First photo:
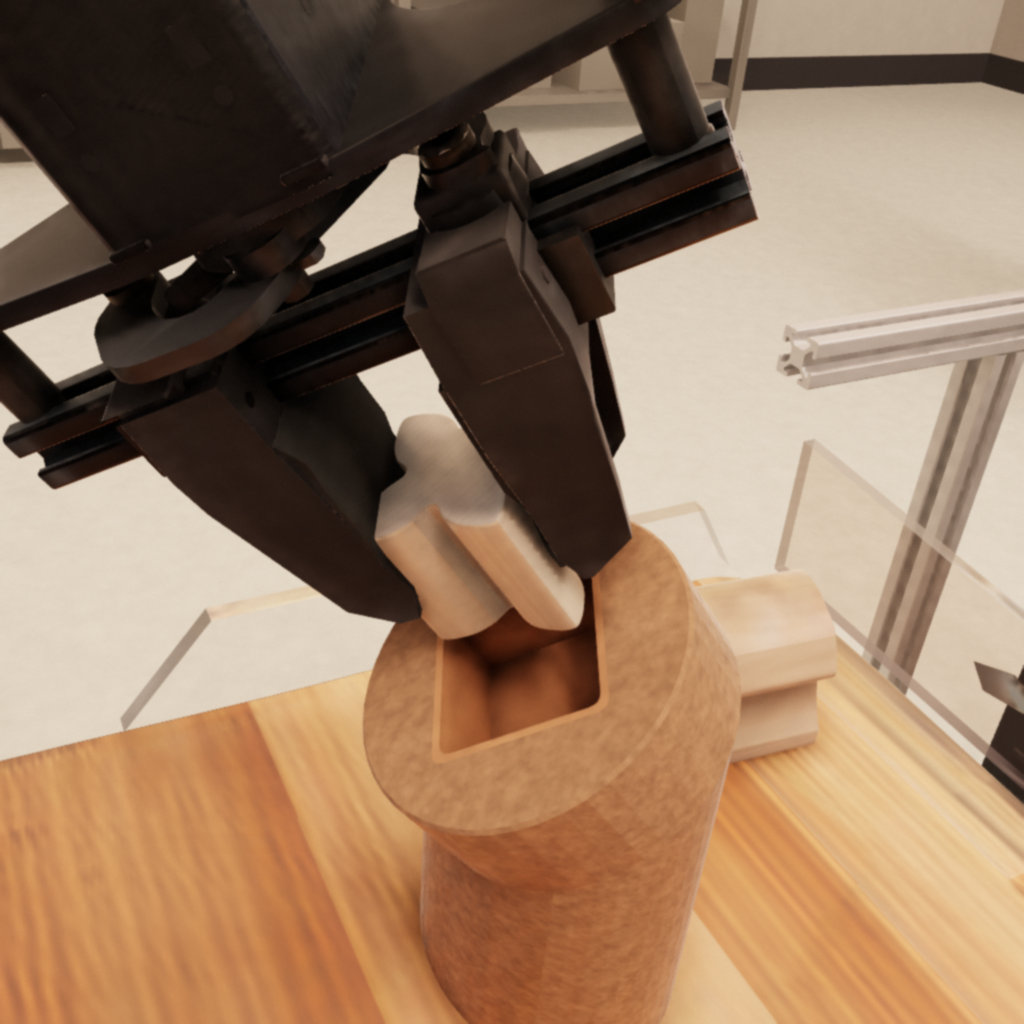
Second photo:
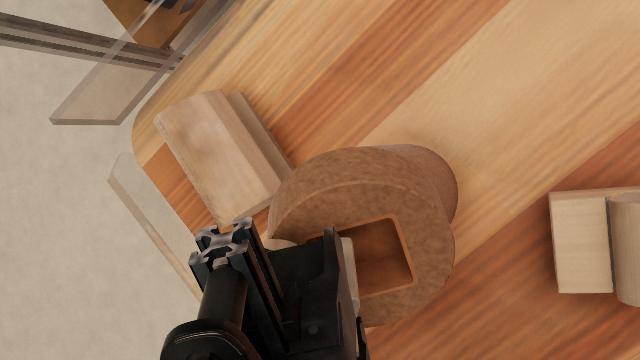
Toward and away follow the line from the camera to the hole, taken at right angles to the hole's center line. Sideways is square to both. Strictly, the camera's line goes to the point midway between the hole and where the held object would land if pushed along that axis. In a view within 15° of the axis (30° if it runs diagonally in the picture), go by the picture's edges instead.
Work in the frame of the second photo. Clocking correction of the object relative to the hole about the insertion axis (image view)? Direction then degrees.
CCW 17 deg
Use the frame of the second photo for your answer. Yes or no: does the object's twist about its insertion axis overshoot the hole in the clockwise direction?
Yes
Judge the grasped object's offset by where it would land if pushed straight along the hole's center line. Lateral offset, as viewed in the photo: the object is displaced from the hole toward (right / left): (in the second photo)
Left
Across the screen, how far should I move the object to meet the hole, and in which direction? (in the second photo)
14.5 mm to the right
